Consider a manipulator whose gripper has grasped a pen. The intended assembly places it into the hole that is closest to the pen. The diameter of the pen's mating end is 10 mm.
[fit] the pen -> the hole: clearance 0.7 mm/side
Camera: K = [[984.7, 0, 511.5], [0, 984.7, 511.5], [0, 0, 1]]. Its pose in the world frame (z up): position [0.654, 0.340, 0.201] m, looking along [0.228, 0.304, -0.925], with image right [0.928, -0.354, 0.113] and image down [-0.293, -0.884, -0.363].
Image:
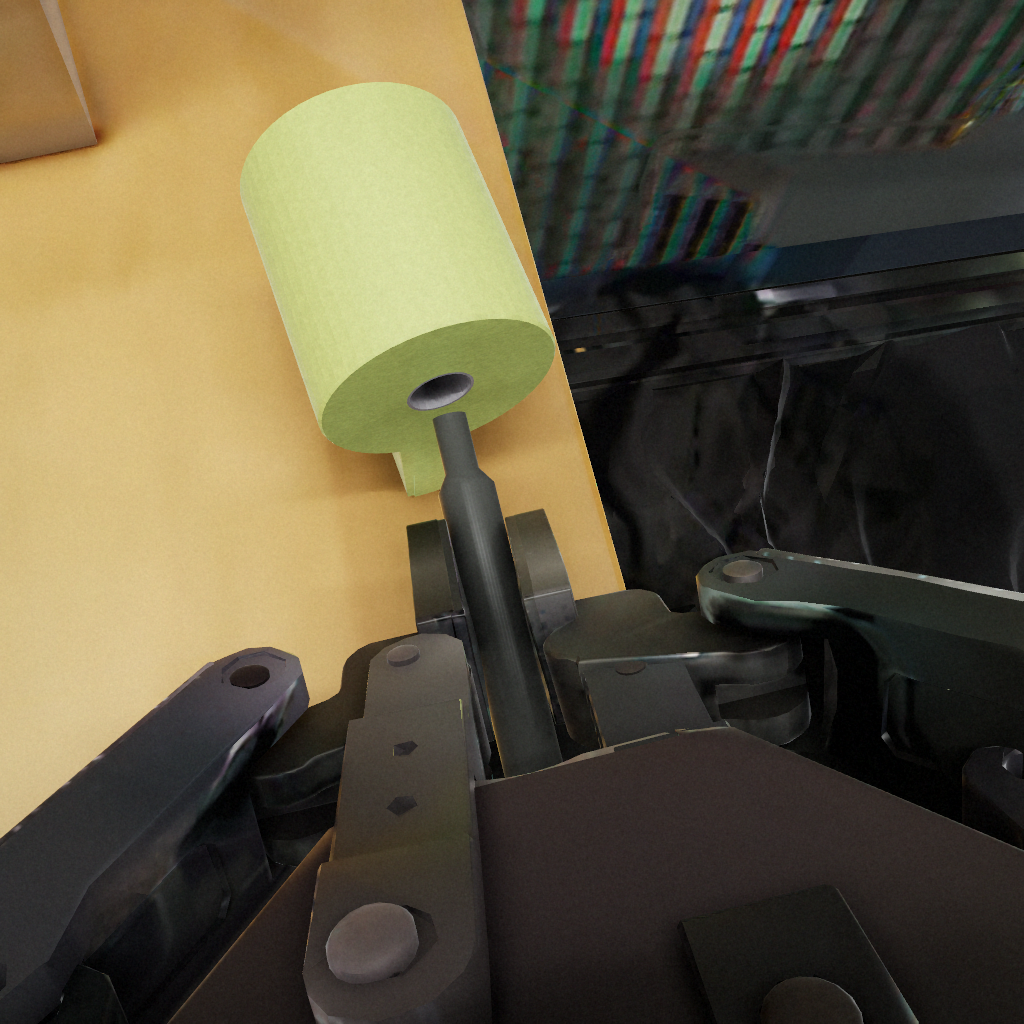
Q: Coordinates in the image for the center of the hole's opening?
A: [440, 391]
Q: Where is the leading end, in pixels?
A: [448, 416]
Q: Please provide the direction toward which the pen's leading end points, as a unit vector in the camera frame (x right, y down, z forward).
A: [-0.24, -0.96, 0.12]
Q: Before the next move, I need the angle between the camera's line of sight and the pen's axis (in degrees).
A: 77 deg
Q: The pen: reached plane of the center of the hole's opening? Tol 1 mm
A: no
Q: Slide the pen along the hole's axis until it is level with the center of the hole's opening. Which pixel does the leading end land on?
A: [438, 391]
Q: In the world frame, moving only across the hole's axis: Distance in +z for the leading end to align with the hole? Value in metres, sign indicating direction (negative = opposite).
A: -0.0006
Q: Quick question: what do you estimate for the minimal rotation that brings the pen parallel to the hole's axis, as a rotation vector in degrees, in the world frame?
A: [-12, 0, 5]
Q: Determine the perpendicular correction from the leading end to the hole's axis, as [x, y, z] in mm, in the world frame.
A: [0.4, 0.0, -0.6]
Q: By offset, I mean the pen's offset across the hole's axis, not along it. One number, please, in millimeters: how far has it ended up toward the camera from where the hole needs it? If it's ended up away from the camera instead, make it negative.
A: +0.6 mm
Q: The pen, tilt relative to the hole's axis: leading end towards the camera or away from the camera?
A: towards
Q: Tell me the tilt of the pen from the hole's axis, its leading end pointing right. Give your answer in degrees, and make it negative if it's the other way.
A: 8
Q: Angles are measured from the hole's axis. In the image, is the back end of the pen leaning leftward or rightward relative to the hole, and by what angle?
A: Leftward, 8°
